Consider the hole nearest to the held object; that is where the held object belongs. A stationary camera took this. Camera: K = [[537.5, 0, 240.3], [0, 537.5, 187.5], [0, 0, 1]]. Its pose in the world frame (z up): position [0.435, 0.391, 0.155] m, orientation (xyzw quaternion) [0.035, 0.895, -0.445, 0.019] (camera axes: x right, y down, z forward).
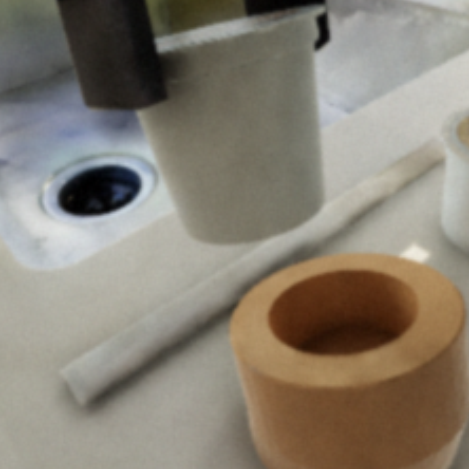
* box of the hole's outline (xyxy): [267, 269, 419, 355]
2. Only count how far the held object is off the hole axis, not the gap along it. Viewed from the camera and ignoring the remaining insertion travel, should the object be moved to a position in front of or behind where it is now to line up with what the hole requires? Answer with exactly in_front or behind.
behind
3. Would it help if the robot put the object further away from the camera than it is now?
Yes
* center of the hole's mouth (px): (341, 307)
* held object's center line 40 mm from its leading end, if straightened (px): (218, 51)
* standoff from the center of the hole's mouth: 34.4 mm
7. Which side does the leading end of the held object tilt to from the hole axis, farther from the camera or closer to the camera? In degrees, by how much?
farther, 0.8°
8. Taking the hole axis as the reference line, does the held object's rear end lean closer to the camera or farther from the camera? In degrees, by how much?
closer, 0.8°
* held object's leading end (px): (253, 211)
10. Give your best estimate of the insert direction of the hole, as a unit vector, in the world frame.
[-0.13, 0.31, -0.94]
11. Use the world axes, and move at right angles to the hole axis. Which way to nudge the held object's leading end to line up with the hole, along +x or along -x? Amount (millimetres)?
-x, 17.6 mm
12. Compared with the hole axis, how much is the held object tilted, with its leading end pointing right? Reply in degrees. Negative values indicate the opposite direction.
0.5
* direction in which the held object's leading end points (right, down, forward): [0.22, 0.92, 0.34]
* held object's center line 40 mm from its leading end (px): (217, 52)
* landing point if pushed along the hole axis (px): (279, 326)
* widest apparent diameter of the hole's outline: 152 px
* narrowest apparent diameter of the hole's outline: 85 px
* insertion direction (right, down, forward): [0.21, 0.92, 0.32]
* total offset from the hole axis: 18.0 mm
